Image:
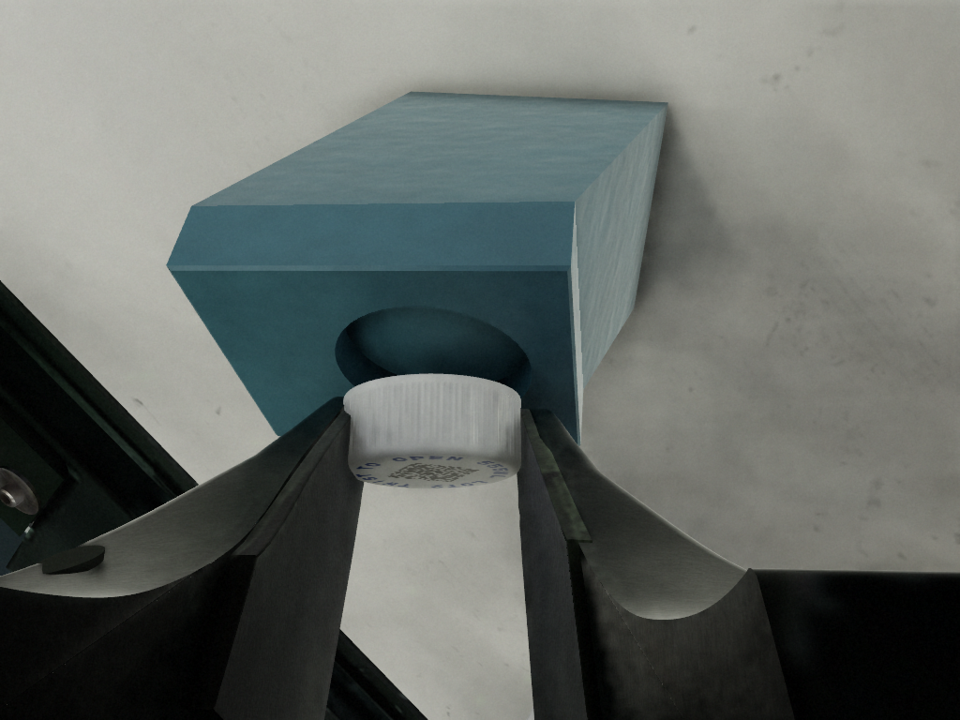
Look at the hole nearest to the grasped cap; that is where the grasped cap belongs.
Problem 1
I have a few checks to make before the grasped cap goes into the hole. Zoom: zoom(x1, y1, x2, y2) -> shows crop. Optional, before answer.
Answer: zoom(200, 250, 590, 640)
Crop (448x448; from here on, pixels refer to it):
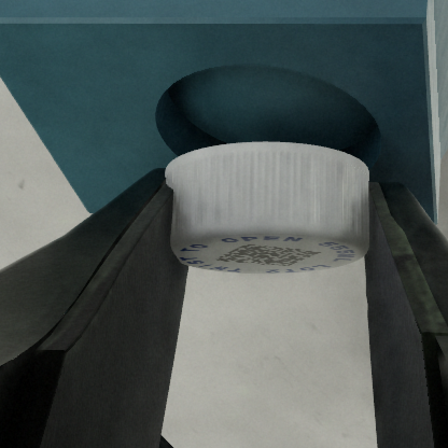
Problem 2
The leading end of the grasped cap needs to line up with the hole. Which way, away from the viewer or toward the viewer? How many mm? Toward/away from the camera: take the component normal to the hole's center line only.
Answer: 0.2 mm toward
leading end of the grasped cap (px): (267, 173)
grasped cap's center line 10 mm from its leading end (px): (267, 239)
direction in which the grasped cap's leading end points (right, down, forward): [-0.01, -0.94, 0.34]
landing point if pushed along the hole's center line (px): (273, 136)
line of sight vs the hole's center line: 57°
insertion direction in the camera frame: [0.11, -0.82, 0.56]
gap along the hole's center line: 6.6 mm
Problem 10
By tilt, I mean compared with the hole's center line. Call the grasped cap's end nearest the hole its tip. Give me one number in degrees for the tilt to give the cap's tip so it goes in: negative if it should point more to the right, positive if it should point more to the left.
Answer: -9°
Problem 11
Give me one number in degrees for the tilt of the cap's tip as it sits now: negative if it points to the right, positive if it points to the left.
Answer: +9°
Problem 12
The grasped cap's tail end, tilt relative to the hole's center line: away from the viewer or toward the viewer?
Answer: away
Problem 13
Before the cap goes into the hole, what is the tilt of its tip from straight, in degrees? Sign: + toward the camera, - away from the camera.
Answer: +14°
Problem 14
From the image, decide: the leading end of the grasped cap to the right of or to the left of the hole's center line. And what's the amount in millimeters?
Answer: 0.9 mm right
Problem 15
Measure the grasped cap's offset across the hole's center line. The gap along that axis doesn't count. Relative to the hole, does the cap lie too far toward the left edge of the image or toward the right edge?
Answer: It lies too far toward the right edge.
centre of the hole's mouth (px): (268, 135)
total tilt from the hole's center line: 16°
